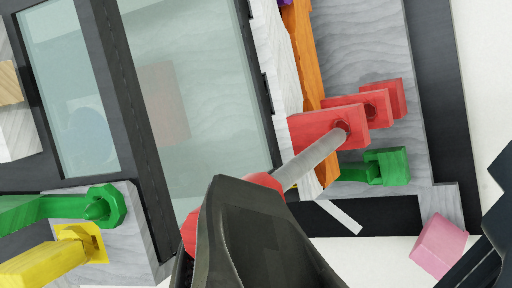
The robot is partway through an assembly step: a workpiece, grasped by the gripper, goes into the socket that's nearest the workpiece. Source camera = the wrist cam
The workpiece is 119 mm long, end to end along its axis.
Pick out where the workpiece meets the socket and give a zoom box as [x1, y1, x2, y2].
[290, 70, 390, 170]
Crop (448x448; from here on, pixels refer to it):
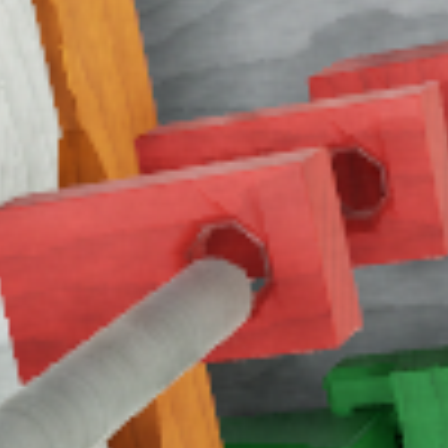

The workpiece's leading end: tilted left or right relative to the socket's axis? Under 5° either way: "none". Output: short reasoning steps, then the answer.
Leading end at (233, 281)
50 mm back along its center line: (49, 425)
If it were straight, that would be at (40, 417)
The difference has a component of 9.2 px right
At about 10.81 px/mm, that's 9.2 / 10.81 = 0.9 mm
Its back end leans asin(0.9 / 50) = 1° that way, so its leading end points left
Answer: none

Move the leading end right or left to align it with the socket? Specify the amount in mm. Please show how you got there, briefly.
Leading end at (233, 281), socket at (220, 269)
Gap along the axis ≈ 2.9 mm
Pushed straight in, it lands at (242, 274)
Its miss has a component of 22.3 px right
Scale that way ≈ 9.14 px/mm
Offset = 22.3 / 9.14 = 2.4 mm
Answer: Left, 2.4 mm

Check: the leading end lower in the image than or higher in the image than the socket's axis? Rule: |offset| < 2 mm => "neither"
neither
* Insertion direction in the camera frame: [0.47, -0.25, 0.85]
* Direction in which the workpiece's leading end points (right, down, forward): [0.46, -0.27, 0.85]
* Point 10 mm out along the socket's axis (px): (187, 292)
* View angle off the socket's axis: 24°
